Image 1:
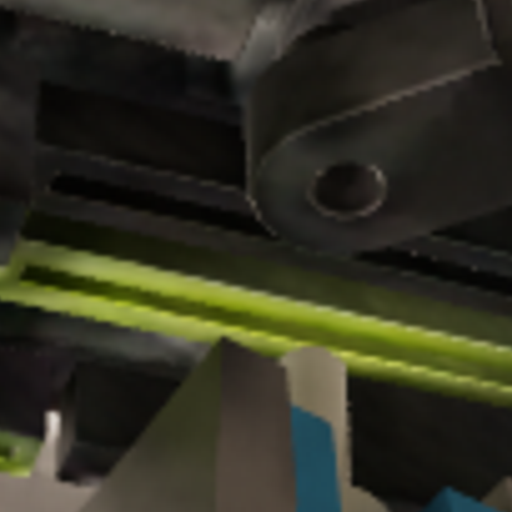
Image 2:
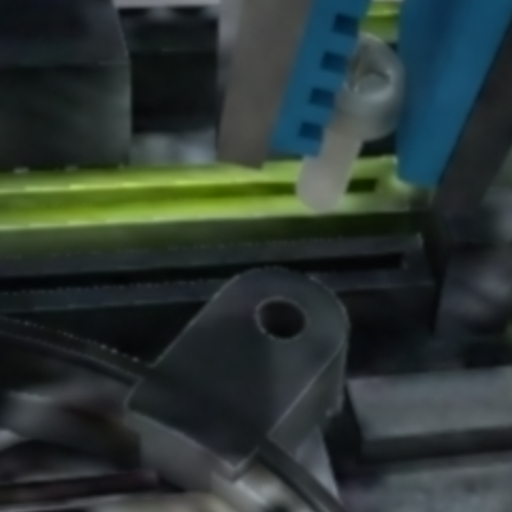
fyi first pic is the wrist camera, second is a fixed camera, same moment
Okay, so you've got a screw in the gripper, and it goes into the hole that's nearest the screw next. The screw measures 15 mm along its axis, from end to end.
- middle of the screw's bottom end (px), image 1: (310, 367)
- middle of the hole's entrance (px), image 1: (348, 191)
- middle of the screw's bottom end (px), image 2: (317, 195)
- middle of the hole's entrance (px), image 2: (281, 318)
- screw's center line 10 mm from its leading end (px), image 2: (344, 113)
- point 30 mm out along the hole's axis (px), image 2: (306, 42)
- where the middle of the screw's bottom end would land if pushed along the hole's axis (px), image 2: (306, 300)
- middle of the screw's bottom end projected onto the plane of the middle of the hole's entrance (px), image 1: (296, 200)
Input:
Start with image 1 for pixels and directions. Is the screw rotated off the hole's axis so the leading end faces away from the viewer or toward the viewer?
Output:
away
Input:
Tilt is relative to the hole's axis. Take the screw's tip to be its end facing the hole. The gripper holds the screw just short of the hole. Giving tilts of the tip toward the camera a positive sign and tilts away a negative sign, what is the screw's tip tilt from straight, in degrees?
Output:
-9°
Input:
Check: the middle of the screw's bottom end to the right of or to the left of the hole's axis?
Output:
left
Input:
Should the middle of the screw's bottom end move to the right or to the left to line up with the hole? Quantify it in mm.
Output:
right, 3.1 mm
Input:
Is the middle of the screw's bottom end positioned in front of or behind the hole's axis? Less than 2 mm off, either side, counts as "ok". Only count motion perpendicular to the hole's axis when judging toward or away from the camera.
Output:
ok
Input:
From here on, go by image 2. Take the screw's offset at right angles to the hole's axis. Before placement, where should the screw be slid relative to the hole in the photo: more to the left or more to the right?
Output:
It should be slid more to the left.
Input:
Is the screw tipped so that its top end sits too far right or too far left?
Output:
right
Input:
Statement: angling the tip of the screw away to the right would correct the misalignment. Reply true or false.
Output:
true
